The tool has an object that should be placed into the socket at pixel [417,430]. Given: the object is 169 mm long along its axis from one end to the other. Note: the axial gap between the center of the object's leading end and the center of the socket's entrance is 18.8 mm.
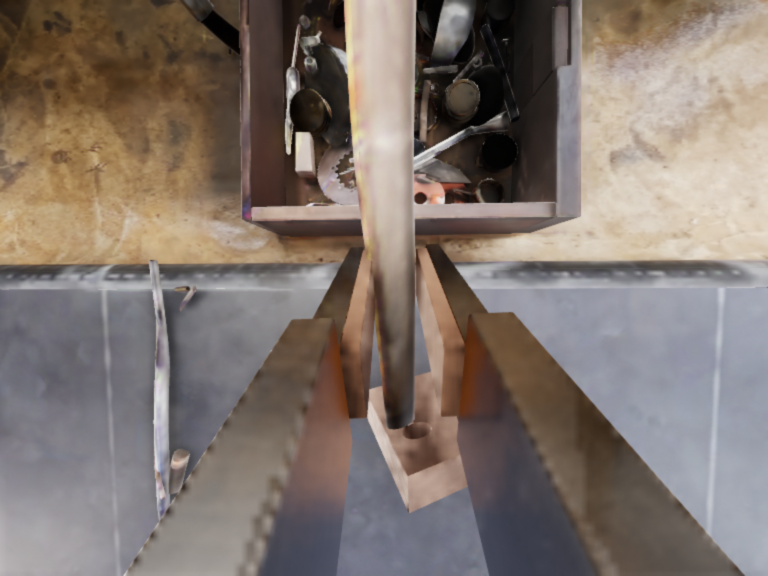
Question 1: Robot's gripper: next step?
Swing the object's rear end 4° further from the camera, pivoting on its leading end. Shift the object 0.0065 m to the right and 0.0157 m further from the camera. Then guide it straight in.
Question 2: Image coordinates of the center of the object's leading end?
(400, 424)
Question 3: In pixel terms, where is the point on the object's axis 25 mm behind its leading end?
(398, 368)
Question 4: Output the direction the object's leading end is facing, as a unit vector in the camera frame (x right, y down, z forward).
[0.05, 0.92, 0.39]
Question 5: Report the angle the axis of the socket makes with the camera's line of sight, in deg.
44
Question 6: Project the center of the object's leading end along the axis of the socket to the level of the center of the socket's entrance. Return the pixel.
(402, 462)
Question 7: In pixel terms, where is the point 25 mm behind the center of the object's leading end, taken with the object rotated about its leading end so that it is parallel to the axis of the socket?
(397, 365)
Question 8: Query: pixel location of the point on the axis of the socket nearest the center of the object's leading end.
(416, 394)
